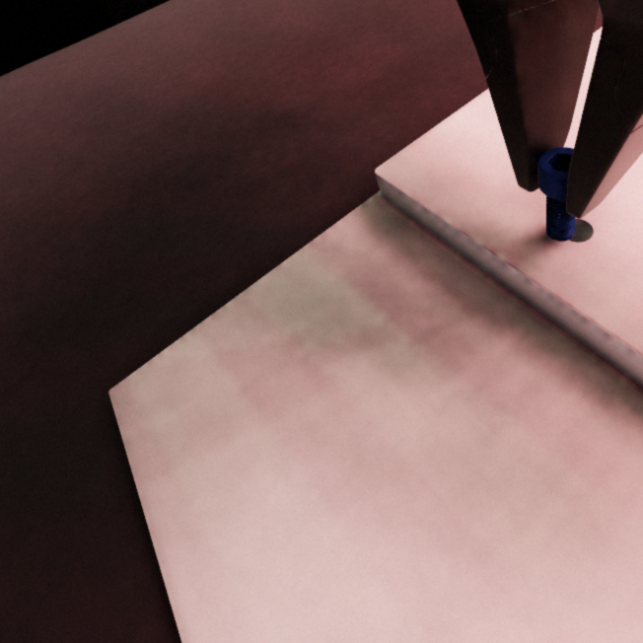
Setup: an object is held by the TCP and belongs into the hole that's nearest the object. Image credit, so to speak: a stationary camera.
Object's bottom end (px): (560, 231)
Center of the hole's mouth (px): (576, 229)
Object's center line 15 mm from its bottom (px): (561, 197)
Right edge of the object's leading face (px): (574, 233)
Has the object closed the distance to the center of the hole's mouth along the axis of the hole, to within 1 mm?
Yes
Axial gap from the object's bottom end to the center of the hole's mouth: 0.1 mm
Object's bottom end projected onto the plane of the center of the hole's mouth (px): (560, 232)
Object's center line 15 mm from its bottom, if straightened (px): (560, 197)
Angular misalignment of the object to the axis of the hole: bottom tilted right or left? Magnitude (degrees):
0.7° left
